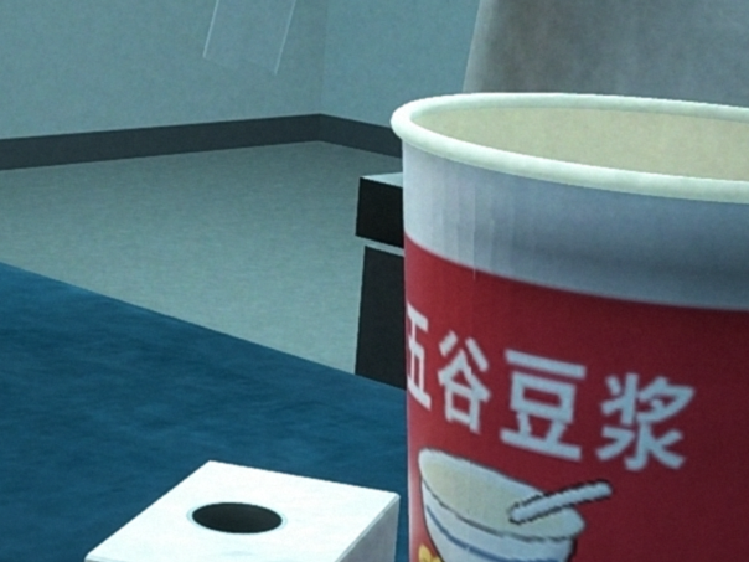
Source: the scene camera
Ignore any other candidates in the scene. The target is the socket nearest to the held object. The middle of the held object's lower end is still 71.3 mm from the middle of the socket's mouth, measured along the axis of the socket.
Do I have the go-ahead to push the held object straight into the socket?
No. Swing the held object's top 11 deg left and 3 deg away from the camera, pivoting on its leading end. Move the held object 3.9 mm right and 2.7 mm away from the camera. Then push it straight in.
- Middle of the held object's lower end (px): [239, 65]
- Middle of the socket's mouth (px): [237, 517]
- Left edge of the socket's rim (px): [191, 515]
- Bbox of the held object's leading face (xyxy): [203, 53, 275, 76]
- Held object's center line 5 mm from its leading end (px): [248, 32]
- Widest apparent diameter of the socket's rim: 90 px
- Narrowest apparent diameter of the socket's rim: 31 px
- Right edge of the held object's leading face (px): [276, 74]
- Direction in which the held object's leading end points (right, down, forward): [-0.26, 0.92, 0.29]
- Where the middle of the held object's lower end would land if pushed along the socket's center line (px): [211, 522]
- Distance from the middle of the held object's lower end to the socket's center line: 4.8 mm
